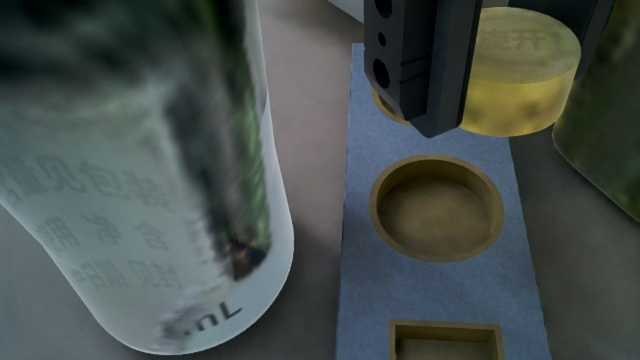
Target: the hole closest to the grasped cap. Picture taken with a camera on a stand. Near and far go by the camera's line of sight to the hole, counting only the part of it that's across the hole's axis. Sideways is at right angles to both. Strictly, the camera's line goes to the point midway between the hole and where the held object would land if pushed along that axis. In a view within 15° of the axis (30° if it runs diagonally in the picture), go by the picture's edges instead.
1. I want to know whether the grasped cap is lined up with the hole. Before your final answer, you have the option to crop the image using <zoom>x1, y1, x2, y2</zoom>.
<zoom>280, 0, 630, 350</zoom>
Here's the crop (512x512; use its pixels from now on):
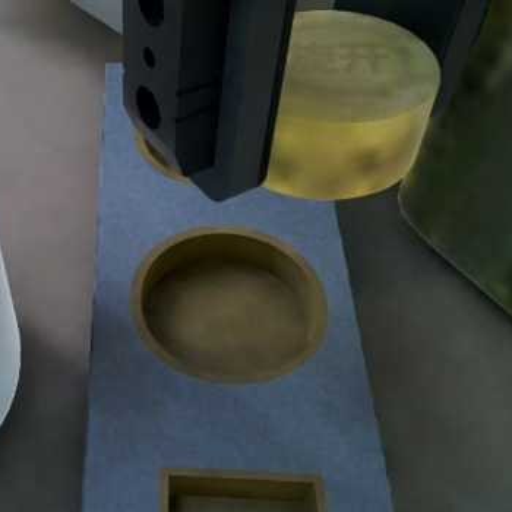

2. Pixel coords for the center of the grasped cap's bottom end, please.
(314, 139)

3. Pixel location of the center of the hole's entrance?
(227, 299)

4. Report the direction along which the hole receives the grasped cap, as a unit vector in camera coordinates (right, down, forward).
[0.04, 0.61, 0.79]

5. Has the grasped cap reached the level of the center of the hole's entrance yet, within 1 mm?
No

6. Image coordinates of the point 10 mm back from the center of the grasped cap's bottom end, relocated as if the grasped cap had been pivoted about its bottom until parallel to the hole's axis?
(329, 89)

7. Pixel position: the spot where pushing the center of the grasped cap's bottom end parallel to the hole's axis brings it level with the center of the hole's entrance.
(274, 274)

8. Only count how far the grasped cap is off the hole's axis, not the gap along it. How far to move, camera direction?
8.7 mm toward the camera.

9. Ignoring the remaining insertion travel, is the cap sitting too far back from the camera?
Yes.

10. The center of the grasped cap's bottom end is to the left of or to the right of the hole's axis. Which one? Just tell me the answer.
Right

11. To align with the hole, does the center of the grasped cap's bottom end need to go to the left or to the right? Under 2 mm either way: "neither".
Left

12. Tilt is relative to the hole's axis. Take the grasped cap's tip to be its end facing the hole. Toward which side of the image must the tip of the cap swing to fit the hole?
Left

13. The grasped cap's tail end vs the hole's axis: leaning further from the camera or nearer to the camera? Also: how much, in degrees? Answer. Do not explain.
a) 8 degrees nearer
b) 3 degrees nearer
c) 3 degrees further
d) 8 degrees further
c

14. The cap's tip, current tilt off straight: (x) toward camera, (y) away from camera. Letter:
x
